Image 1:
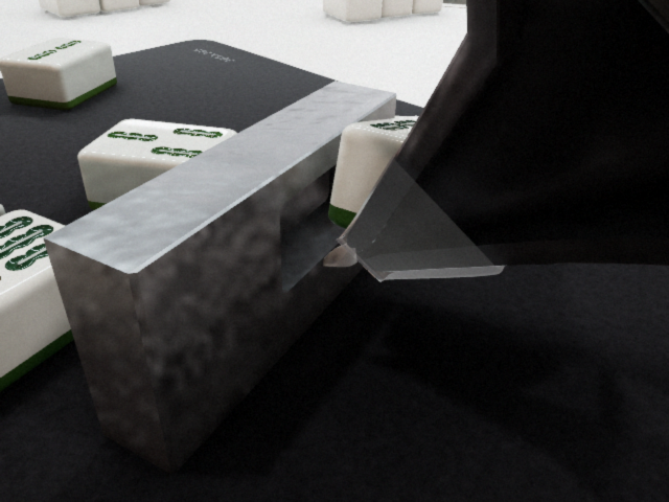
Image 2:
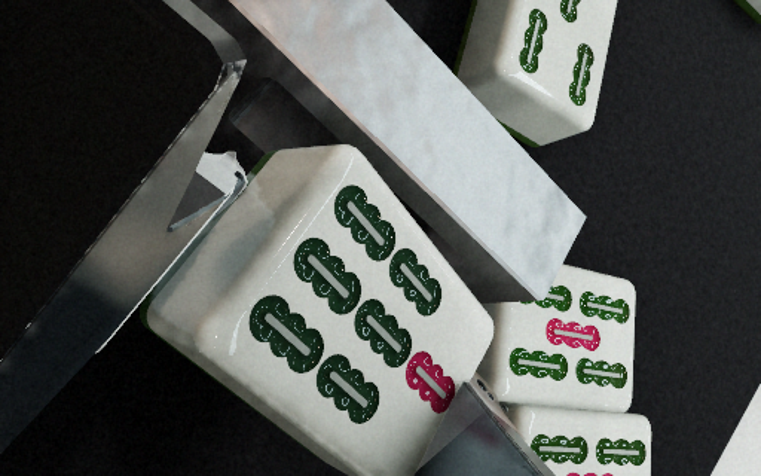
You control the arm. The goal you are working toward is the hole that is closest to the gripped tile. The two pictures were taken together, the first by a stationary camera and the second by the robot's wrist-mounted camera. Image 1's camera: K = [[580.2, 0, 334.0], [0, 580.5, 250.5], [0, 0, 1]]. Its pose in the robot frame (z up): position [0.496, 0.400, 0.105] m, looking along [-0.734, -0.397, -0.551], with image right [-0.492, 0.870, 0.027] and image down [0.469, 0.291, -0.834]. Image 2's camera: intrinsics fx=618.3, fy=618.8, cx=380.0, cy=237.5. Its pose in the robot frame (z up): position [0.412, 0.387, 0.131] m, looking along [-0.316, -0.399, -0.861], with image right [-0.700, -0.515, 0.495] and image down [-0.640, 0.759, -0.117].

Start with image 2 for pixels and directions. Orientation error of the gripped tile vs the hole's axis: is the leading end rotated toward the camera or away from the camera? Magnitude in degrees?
1° toward

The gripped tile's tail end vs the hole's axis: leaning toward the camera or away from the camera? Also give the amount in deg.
1° away

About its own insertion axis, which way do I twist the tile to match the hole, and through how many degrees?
Counterclockwise, through 16 degrees.

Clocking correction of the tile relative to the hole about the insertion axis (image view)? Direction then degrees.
CCW 16 deg

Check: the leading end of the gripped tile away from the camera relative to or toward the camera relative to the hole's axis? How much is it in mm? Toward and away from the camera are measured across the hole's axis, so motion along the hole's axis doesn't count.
7.3 mm toward

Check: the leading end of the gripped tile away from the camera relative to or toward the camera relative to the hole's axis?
toward

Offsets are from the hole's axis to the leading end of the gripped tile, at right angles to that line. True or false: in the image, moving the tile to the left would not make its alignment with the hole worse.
True
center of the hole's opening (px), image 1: [333, 209]
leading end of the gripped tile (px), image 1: [373, 163]
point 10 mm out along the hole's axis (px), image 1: [370, 220]
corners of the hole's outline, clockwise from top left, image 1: [279, 206], [377, 133], [372, 210], [282, 296]
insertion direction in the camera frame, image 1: [-0.87, -0.29, 0.40]
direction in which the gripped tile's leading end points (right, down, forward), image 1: [-0.87, -0.30, 0.39]
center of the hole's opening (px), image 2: [344, 188]
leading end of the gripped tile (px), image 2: [391, 238]
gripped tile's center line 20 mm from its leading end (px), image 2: [323, 339]
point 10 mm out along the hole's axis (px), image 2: [312, 231]
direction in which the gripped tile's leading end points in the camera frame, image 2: [0.52, -0.76, 0.39]
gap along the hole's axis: 5.9 mm
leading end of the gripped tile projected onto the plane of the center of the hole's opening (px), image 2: [409, 211]
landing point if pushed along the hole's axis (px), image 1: [351, 157]

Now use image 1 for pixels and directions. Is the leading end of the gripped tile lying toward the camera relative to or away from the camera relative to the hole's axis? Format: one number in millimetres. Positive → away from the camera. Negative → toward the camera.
2.4

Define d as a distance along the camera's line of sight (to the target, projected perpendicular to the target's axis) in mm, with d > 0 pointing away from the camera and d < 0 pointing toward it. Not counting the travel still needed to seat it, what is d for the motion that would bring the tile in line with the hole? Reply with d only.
-2.4
